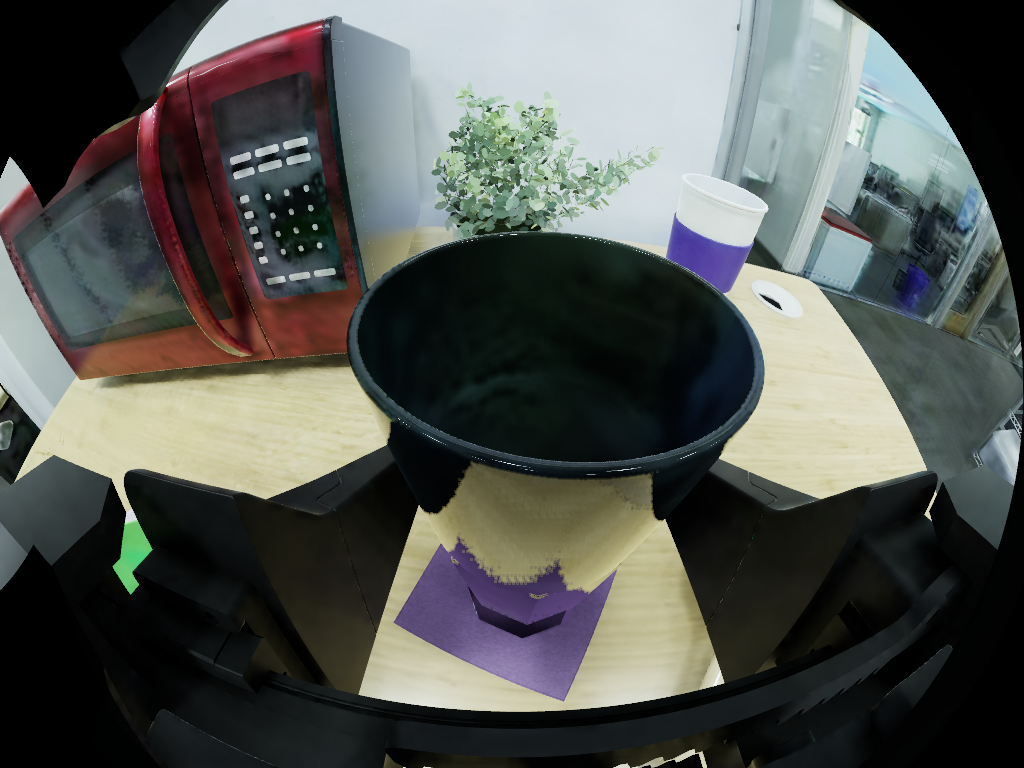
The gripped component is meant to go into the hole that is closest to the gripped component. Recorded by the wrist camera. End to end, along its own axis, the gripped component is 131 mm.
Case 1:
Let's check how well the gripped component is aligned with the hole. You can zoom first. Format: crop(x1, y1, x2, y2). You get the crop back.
crop(230, 140, 810, 720)
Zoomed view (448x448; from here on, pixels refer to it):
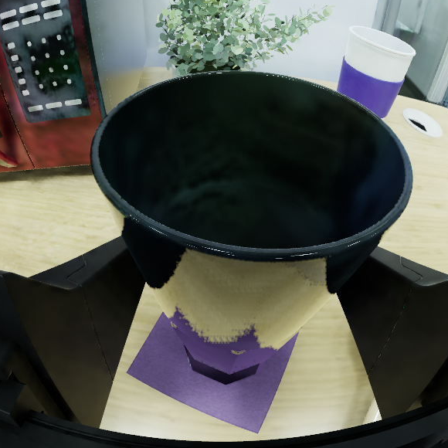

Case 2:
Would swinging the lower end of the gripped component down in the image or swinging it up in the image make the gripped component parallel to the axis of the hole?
up

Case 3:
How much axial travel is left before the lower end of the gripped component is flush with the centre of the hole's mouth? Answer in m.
Can't tell exactly when looking along the axis: roughly 0.0180 to 0.0390 m. A side view would help.

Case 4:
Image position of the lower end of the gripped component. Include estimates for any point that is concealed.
(230, 330)

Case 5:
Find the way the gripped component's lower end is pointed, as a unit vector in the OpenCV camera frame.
[-0.02, 0.74, 0.67]

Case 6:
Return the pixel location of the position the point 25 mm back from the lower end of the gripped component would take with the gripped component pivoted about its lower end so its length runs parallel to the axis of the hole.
(233, 318)

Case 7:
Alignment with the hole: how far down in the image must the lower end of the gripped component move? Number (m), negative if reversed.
0.0000

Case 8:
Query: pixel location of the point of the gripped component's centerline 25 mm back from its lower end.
(232, 313)

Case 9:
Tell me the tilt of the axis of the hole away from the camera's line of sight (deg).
13

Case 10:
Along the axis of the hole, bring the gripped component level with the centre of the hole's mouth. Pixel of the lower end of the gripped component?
(227, 340)

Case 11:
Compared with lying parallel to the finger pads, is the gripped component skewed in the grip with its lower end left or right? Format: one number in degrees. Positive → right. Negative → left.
0

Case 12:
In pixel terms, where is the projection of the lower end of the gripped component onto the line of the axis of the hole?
(229, 330)

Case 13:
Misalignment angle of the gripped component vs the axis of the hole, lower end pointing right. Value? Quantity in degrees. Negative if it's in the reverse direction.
1

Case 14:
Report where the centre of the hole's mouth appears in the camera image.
(227, 340)
